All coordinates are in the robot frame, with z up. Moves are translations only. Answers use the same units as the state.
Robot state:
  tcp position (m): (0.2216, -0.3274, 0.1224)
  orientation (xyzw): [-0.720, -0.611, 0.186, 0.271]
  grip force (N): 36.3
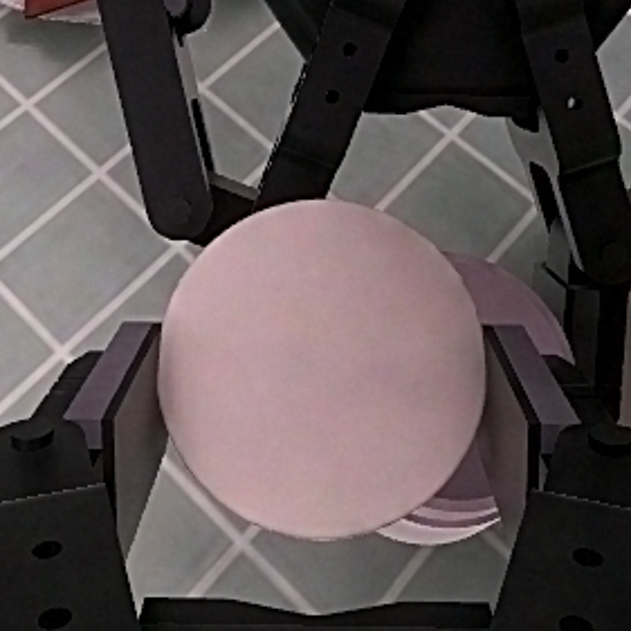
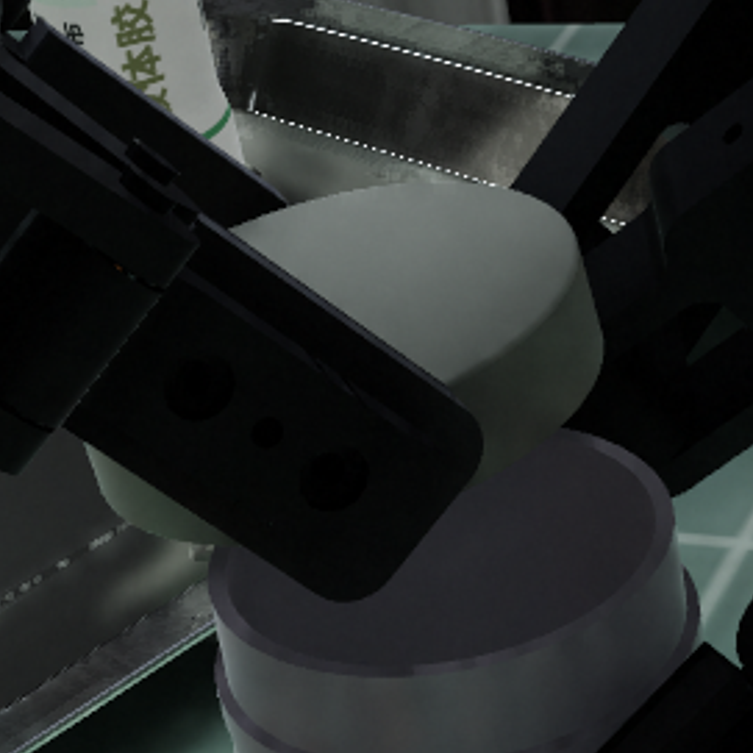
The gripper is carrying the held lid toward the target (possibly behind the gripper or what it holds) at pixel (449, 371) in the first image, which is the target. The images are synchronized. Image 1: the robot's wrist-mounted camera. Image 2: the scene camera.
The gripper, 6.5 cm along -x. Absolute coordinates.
(0.1566, -0.3274, 0.1224)
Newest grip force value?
36.3 N
